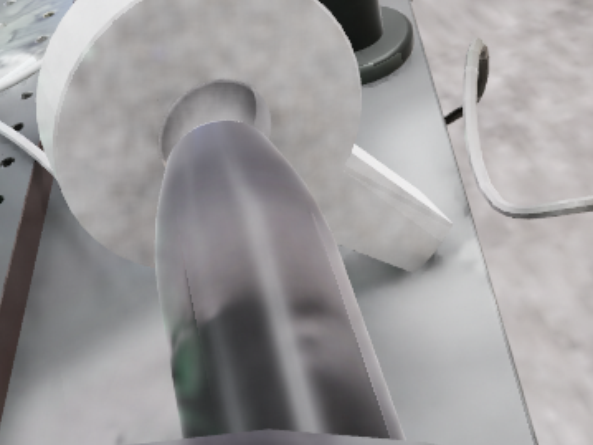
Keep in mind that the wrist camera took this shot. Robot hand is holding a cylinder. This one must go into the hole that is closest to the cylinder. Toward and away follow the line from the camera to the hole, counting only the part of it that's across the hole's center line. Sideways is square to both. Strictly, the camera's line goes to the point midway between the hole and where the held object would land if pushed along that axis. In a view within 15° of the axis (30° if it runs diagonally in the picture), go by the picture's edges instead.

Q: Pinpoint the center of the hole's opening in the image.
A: [215, 136]

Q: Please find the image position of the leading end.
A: [219, 159]

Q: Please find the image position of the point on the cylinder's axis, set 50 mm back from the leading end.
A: [259, 318]

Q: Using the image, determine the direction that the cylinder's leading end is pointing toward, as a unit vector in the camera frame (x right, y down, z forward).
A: [-0.18, -0.75, 0.64]

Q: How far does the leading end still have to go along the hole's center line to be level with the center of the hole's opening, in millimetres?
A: 24.2 mm

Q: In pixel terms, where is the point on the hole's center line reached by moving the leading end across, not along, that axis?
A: [248, 179]

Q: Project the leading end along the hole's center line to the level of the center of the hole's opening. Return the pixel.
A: [187, 116]

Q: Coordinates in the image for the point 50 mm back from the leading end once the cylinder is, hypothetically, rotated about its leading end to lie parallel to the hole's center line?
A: [302, 276]

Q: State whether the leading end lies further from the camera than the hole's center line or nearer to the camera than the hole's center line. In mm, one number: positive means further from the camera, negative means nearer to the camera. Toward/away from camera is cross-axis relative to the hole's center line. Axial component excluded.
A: -9.8

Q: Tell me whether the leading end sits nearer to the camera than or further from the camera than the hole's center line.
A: nearer

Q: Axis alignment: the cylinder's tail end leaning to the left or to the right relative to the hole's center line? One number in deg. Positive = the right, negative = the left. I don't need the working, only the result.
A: -14

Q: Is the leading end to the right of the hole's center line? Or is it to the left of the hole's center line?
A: left

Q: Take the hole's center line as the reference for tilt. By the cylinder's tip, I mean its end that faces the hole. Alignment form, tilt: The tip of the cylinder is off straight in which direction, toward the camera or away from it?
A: The tip is off straight by 5° toward the camera.

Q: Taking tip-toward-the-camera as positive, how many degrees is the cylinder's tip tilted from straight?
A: 5 degrees
